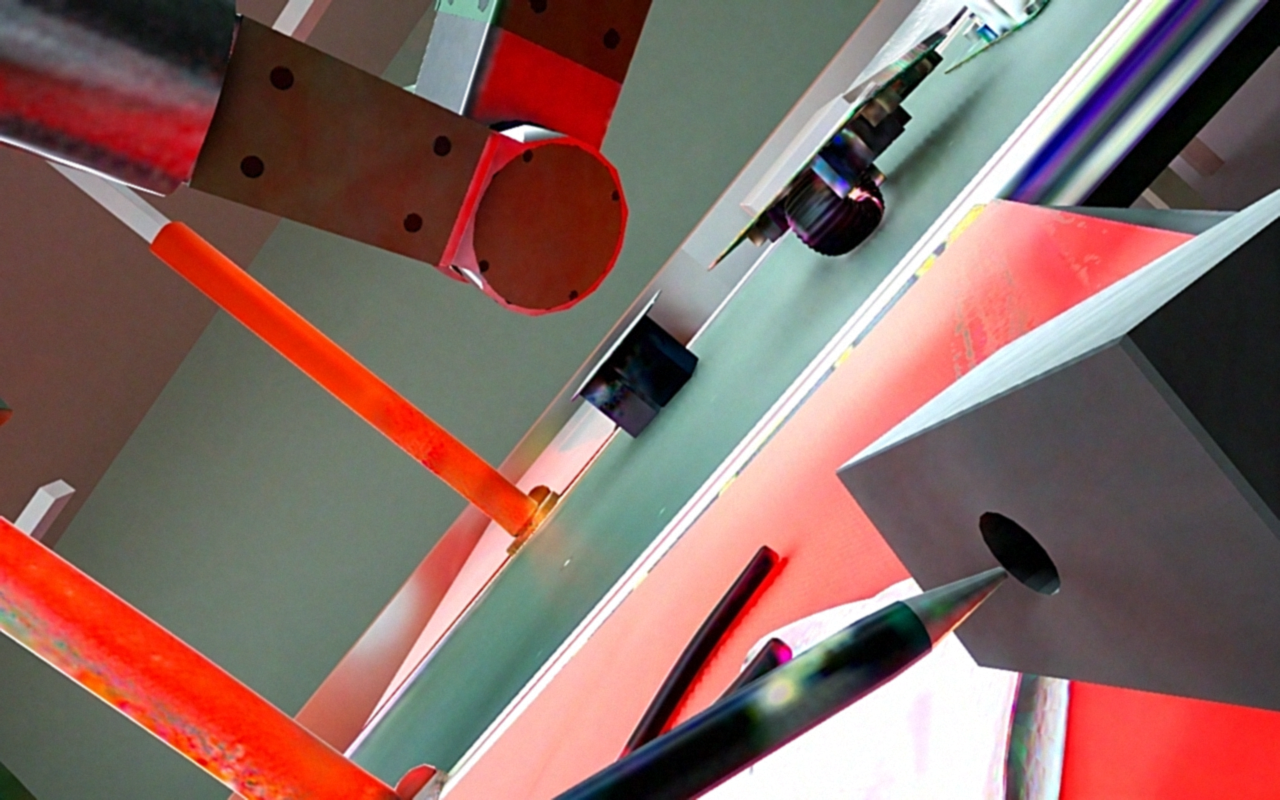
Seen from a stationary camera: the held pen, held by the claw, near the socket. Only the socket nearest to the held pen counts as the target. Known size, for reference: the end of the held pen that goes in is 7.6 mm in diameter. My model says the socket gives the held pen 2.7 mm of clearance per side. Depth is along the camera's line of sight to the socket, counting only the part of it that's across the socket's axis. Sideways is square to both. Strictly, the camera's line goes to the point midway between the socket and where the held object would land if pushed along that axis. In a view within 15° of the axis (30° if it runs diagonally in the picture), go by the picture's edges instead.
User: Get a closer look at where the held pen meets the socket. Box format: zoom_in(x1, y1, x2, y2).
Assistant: zoom_in(810, 390, 1210, 790)
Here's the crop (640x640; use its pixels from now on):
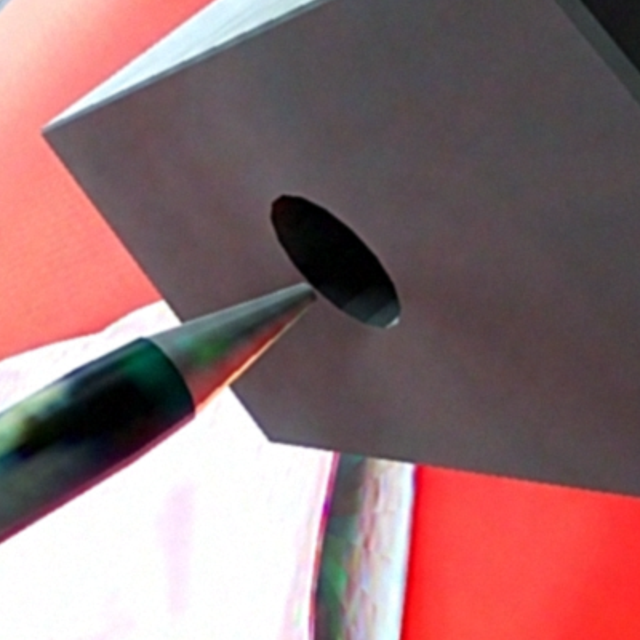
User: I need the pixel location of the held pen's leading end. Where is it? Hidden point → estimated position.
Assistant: (309, 292)
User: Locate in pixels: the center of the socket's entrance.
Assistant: (332, 261)
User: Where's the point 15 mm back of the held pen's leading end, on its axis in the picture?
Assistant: (154, 384)
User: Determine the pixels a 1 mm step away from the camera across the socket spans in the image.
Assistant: 5.2
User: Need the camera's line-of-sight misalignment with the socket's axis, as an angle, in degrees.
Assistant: 66
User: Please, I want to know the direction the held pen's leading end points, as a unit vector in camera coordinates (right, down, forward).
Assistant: [0.88, -0.44, 0.19]
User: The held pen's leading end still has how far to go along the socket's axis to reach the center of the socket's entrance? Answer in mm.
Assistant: 4.1 mm
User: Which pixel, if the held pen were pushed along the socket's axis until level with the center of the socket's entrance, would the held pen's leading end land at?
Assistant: (346, 261)
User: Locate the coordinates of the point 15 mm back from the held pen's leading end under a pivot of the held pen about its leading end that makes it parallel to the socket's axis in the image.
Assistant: (167, 406)
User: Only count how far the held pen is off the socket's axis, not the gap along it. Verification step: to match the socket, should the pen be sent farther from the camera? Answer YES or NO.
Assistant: YES
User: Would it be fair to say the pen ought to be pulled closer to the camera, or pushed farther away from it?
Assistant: pushed
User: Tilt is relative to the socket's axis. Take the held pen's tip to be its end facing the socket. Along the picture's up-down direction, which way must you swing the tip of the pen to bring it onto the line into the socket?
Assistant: Upward
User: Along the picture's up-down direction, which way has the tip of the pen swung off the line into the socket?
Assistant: Downward
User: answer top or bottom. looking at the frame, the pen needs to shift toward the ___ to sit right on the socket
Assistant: top
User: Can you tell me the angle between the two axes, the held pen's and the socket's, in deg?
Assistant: 7
